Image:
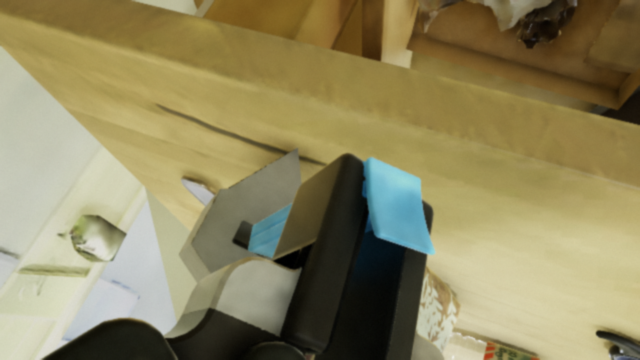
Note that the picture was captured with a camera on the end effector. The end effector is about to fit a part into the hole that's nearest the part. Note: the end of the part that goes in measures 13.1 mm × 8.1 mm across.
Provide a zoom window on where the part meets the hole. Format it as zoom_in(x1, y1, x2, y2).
zoom_in(190, 180, 330, 320)
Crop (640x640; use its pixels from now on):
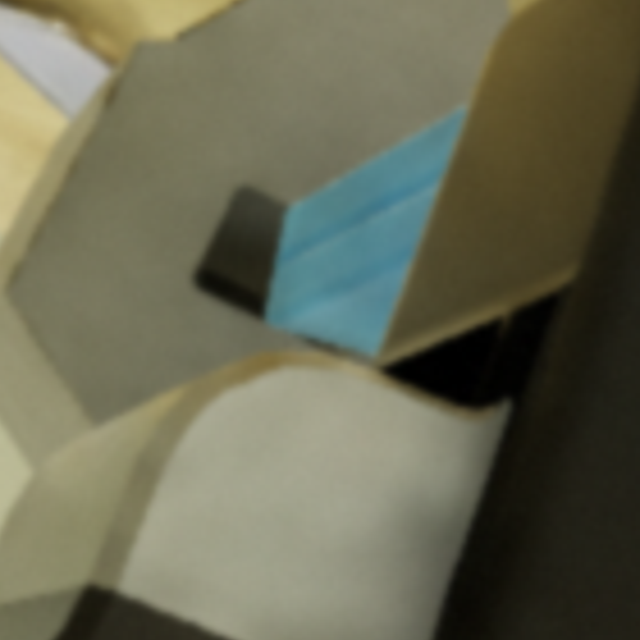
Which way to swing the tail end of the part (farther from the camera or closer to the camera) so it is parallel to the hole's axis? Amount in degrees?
10 degrees closer
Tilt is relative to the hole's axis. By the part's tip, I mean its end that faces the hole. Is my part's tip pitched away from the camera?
No.
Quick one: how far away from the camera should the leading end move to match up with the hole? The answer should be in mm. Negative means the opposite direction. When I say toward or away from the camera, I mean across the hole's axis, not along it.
3.4
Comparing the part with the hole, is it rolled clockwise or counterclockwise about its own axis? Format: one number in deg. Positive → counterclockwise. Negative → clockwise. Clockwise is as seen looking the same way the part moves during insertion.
12
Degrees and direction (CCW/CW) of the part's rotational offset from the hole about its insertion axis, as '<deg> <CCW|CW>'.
12 CCW
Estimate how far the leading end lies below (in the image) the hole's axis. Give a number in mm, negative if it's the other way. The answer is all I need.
3.2
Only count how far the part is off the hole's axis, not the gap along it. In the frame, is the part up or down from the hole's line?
It's down from the line in the frame.
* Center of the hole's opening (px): [294, 272]
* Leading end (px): [363, 292]
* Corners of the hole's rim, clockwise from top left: [239, 181], [395, 261], [349, 363], [189, 283]
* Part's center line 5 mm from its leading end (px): [398, 276]
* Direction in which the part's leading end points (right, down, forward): [-0.52, 0.32, 0.79]
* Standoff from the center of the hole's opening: 24.6 mm
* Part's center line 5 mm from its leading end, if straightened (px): [386, 283]
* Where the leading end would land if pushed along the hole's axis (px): [270, 329]
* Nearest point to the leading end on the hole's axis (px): [390, 226]
